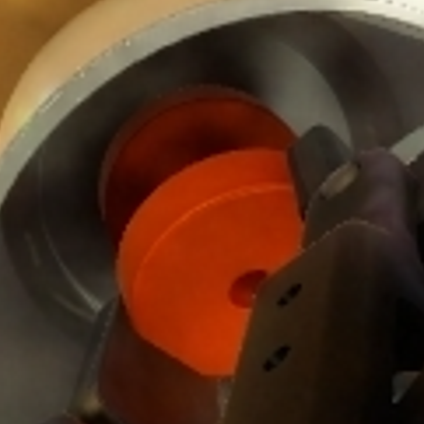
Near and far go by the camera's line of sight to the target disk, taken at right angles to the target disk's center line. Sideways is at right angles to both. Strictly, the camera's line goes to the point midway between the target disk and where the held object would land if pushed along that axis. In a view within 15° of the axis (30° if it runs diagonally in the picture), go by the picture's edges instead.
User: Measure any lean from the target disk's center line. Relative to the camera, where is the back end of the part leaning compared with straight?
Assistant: Away from the camera
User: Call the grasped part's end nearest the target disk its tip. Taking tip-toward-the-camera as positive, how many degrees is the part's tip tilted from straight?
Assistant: 16 degrees
